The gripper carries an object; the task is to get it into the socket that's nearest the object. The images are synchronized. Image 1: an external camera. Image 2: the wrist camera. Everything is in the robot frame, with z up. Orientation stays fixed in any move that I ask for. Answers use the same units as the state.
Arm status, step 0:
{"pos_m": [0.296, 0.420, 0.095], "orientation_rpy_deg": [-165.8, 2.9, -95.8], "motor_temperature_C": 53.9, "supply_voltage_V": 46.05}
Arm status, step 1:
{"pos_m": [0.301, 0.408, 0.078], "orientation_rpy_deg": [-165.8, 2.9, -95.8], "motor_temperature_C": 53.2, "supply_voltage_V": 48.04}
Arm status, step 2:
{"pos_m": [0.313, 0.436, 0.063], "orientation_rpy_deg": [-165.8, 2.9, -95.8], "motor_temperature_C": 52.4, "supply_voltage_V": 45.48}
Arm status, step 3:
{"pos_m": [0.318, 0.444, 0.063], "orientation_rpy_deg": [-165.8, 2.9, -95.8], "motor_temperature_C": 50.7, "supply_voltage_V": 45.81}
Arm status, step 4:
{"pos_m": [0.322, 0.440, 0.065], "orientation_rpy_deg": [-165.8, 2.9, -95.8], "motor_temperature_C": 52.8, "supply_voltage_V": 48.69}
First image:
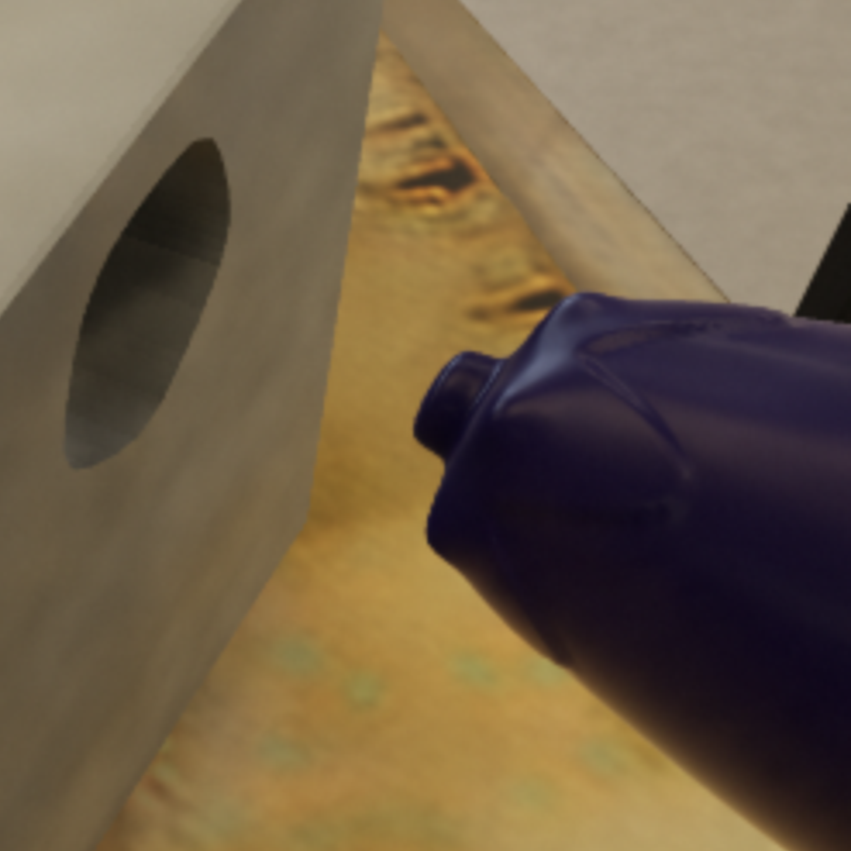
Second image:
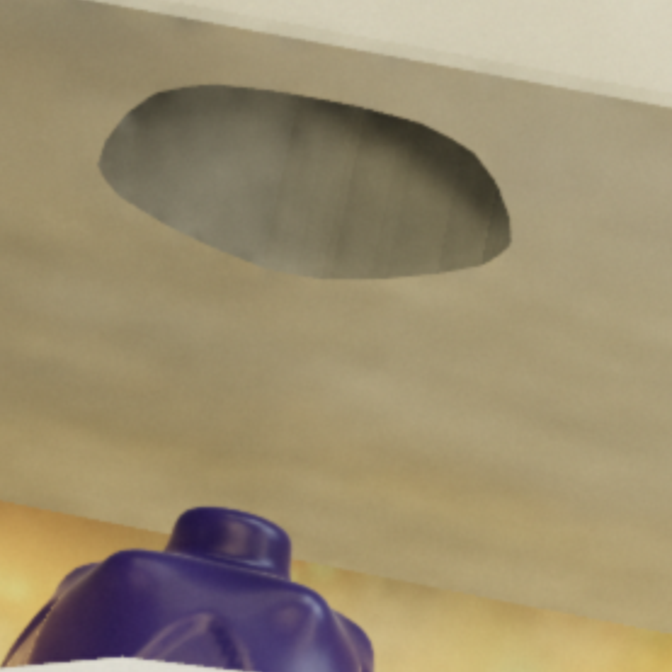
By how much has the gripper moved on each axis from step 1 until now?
[0.021, 0.032, -0.013]
